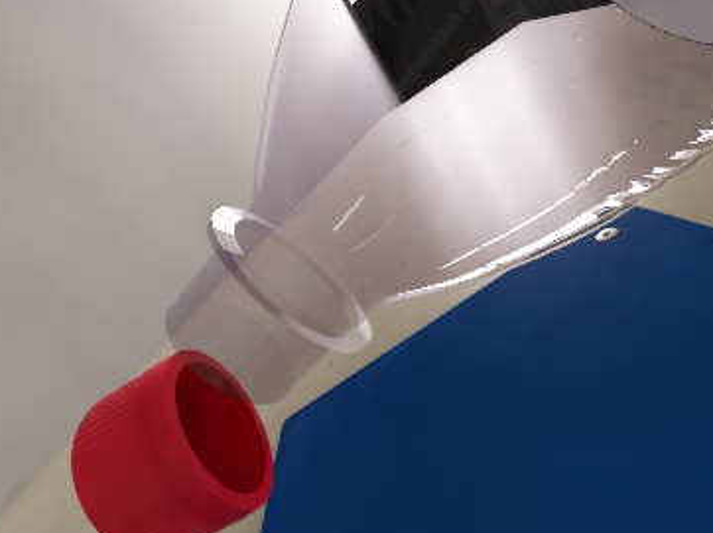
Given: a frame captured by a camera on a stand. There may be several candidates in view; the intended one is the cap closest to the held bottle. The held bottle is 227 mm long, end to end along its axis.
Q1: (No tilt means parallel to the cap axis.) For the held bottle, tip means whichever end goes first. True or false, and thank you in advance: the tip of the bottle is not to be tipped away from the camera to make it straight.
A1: True
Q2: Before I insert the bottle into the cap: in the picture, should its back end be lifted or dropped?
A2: Dropped
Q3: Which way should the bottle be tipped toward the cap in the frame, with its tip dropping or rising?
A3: rising
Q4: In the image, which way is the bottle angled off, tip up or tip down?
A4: Tip down
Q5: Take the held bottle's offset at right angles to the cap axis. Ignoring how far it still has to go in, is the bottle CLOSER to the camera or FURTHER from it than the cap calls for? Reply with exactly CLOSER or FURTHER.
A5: CLOSER
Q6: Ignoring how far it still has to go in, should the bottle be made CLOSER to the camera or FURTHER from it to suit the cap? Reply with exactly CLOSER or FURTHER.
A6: FURTHER
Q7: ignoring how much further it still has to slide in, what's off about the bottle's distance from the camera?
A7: it's too close
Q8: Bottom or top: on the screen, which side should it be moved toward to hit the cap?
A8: bottom
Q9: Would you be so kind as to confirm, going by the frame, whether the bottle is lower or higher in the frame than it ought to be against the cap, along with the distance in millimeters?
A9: Higher, 11 mm
